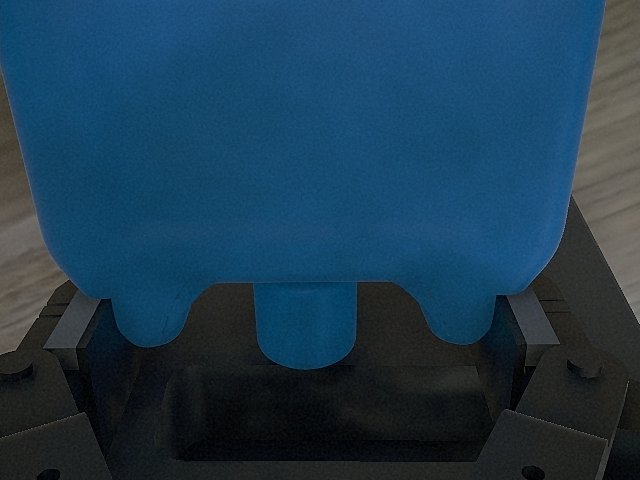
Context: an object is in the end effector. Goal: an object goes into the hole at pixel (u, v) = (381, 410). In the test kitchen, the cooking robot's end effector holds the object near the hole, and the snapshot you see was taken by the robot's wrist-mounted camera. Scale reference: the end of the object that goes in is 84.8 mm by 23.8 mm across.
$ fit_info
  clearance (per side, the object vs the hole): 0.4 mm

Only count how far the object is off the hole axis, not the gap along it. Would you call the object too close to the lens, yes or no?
No
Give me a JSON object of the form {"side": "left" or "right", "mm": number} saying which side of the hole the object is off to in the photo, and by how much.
{"side": "left", "mm": 14.9}
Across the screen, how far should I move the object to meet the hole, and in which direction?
14.9 mm to the right
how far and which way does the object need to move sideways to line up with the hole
14.9 mm right
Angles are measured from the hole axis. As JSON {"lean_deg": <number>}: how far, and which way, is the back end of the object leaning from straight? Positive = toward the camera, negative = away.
{"lean_deg": -3}
